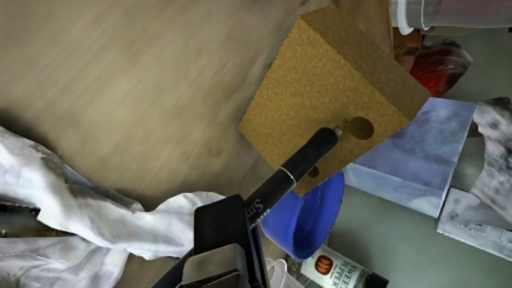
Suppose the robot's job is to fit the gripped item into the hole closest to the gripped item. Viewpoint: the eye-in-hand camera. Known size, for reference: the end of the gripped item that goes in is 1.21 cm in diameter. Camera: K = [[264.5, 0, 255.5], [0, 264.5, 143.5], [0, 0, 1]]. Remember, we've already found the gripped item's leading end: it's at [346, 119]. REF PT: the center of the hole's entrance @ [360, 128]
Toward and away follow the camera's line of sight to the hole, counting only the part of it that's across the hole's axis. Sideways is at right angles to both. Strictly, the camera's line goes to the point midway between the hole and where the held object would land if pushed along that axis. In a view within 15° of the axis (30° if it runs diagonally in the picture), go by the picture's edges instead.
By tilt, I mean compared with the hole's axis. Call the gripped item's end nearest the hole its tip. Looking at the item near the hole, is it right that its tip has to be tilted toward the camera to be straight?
No
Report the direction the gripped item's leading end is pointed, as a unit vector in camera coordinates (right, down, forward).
[0.72, -0.61, 0.34]
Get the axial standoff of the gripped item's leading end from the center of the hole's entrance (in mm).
5.3 mm
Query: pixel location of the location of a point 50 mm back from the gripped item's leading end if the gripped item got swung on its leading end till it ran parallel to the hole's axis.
[291, 169]
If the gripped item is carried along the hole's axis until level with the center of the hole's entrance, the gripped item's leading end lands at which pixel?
[350, 115]
